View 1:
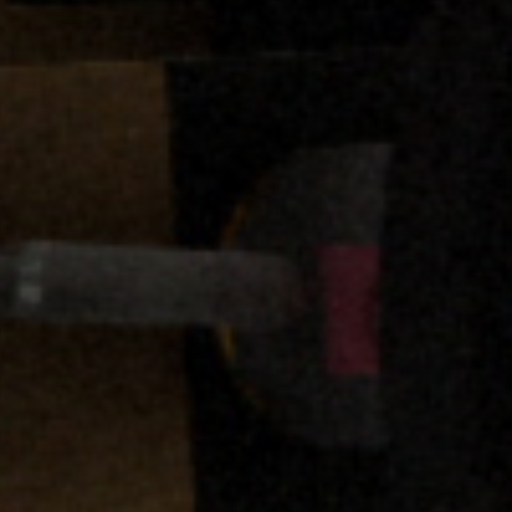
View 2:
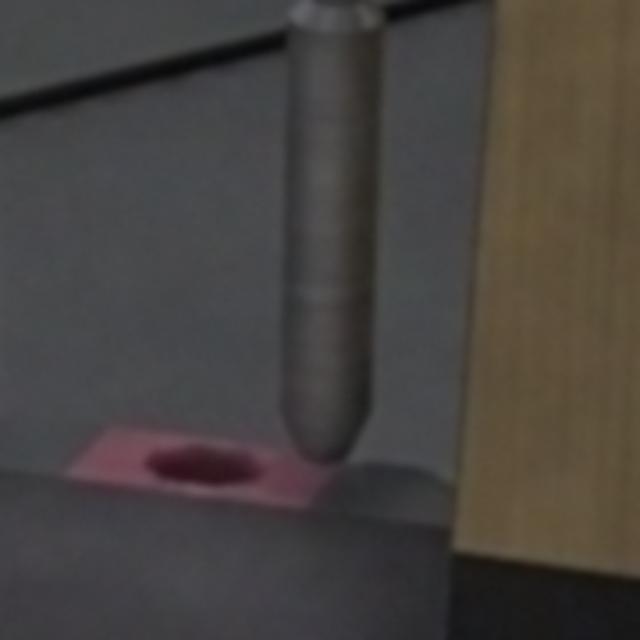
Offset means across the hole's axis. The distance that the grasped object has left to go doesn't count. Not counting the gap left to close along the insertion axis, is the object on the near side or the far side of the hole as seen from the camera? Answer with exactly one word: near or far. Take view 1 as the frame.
far

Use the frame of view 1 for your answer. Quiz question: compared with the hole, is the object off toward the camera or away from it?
Away from it

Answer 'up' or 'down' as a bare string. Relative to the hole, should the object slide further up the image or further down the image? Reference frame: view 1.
down

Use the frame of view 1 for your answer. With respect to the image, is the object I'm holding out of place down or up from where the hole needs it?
up

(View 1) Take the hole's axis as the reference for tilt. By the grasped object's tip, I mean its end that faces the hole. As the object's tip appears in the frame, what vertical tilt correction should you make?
Tip tilted up

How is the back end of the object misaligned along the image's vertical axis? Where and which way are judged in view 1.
Tilted up
